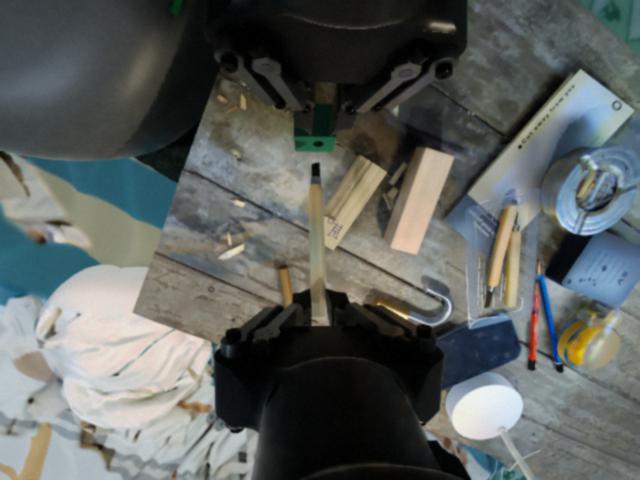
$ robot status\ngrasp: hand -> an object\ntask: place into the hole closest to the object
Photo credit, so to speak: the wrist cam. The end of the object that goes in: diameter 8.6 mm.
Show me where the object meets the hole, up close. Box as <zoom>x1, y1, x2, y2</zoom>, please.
<zoom>270, 100, 370, 200</zoom>
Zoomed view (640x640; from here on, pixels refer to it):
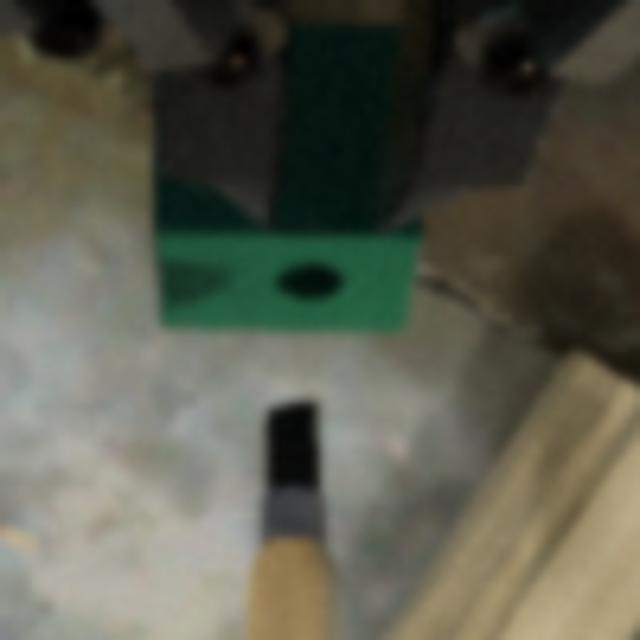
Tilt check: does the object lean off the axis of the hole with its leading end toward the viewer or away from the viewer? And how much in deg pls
0°
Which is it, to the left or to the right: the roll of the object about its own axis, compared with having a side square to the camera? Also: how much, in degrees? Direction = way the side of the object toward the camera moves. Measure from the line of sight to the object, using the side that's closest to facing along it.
Hard to tell from this view: probably between 56° left and 10° left. A closer look or another angle would help.
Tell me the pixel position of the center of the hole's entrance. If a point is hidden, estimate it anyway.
(309, 282)
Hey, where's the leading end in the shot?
(292, 401)
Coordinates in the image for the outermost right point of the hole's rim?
(344, 281)
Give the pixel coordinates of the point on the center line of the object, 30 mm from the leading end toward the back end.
(296, 618)
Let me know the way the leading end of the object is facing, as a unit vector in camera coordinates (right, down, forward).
[-0.02, -0.98, 0.19]
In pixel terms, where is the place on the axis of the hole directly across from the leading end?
(311, 409)
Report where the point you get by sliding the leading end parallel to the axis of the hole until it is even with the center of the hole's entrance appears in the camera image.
(290, 273)
